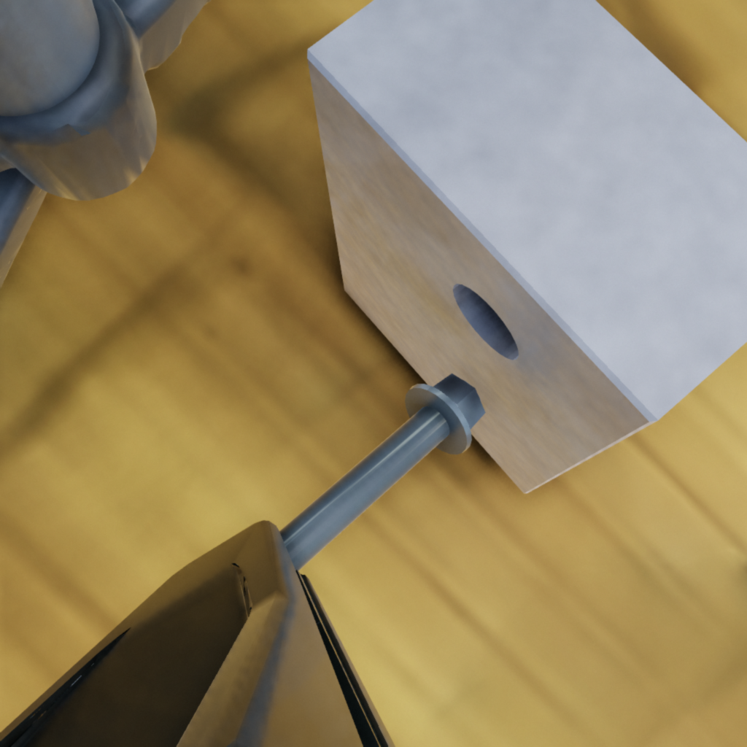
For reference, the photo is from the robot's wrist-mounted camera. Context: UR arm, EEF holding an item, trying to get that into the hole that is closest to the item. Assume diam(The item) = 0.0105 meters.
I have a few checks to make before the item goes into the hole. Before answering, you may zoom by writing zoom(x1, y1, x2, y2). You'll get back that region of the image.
zoom(200, 210, 600, 610)
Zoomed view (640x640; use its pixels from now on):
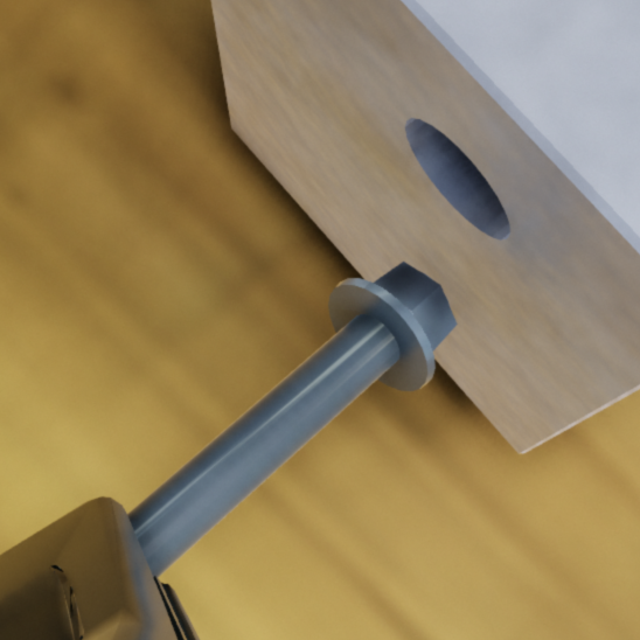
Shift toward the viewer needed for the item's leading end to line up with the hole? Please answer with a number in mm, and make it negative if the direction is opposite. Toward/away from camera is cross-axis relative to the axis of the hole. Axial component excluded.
+8
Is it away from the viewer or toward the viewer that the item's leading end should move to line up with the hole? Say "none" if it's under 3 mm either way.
Toward
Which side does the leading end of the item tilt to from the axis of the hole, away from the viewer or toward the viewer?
Away
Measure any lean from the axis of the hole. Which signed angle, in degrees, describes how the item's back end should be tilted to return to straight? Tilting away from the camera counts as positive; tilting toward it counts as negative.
+20°
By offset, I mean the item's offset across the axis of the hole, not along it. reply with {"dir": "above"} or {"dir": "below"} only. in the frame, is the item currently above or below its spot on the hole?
{"dir": "below"}
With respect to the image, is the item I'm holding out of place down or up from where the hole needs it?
down
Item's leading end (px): (425, 296)
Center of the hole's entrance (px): (456, 179)
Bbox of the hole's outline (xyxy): [404, 117, 510, 240]
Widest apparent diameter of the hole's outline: 155 px
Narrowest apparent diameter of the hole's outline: 44 px
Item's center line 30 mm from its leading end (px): (153, 535)
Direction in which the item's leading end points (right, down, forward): [0.69, -0.55, 0.47]
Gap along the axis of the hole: 6 mm
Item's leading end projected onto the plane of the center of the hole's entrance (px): (478, 250)
